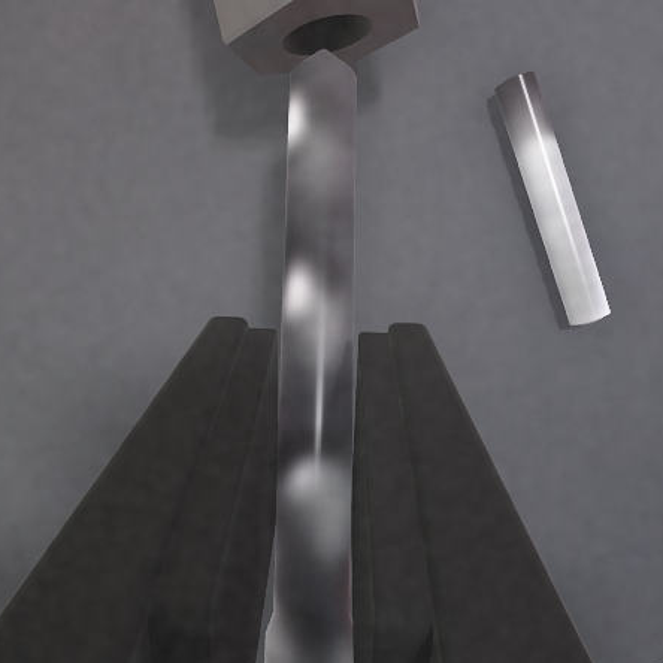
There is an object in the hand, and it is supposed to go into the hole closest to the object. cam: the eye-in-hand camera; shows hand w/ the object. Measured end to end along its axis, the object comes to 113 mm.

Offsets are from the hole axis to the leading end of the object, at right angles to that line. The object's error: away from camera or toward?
Toward the camera.

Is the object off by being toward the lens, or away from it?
Toward the lens, 3.1 mm.

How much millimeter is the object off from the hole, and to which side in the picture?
0.8 mm to the left

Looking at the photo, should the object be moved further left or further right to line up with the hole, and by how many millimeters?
Further right, 0.8 mm

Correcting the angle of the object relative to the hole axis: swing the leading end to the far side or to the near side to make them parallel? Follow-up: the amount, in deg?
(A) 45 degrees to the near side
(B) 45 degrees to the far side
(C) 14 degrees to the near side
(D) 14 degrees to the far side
C

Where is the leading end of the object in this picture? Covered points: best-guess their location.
(323, 51)

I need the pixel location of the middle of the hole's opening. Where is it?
(327, 35)

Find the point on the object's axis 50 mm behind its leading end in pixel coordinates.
(314, 469)

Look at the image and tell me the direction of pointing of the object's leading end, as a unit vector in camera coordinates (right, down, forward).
[0.02, -0.99, 0.11]

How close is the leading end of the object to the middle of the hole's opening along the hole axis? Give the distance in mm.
2.8 mm

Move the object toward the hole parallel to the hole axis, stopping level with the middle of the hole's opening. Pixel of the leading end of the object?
(318, 27)

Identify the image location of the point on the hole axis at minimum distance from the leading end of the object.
(332, 58)

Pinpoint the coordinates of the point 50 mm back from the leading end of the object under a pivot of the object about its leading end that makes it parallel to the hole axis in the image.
(409, 448)
